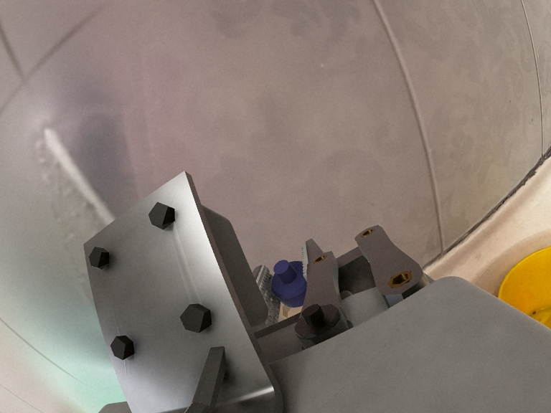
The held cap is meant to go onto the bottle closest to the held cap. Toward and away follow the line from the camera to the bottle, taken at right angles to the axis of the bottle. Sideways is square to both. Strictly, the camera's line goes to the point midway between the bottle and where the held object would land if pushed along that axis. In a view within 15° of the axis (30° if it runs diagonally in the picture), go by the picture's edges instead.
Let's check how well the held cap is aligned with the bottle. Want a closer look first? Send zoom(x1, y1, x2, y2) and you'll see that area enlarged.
zoom(260, 240, 360, 340)
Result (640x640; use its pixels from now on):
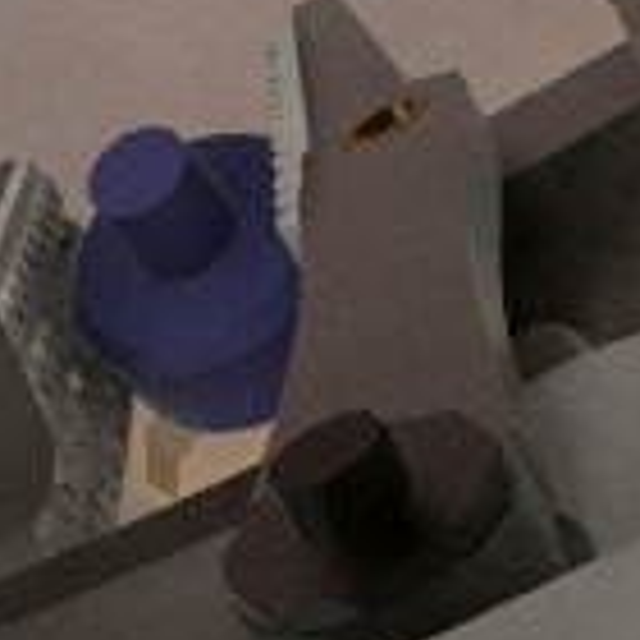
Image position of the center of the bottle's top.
(223, 430)
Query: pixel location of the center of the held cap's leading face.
(247, 310)
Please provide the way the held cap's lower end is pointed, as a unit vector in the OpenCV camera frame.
[0.47, 0.71, 0.53]
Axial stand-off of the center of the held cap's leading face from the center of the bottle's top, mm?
9 mm
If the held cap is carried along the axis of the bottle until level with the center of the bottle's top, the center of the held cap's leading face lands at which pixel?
(286, 362)
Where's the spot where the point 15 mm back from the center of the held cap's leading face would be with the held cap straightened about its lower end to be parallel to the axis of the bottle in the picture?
(173, 207)
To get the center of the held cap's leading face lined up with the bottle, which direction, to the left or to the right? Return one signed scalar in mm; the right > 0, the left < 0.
-8
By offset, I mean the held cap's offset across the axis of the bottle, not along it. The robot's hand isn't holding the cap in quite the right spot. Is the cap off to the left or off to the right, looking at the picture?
It's off to the right.
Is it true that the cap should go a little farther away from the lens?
No
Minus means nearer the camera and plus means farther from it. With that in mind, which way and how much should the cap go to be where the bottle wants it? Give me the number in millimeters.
-2 mm
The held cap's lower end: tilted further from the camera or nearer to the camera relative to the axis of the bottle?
further
